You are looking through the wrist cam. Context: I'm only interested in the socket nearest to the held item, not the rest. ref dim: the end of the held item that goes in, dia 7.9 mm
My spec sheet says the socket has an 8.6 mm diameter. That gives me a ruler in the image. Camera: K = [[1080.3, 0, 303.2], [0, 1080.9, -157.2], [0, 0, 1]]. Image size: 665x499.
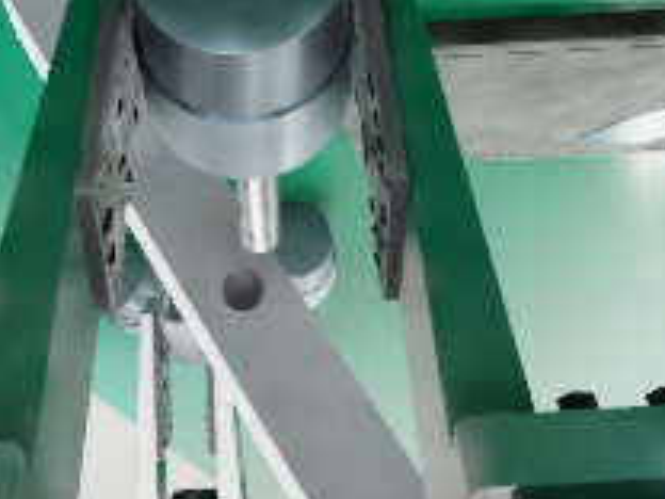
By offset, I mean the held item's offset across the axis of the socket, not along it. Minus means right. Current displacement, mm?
-5.0 mm

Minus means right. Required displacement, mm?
5.0 mm

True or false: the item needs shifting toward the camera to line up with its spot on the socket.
True
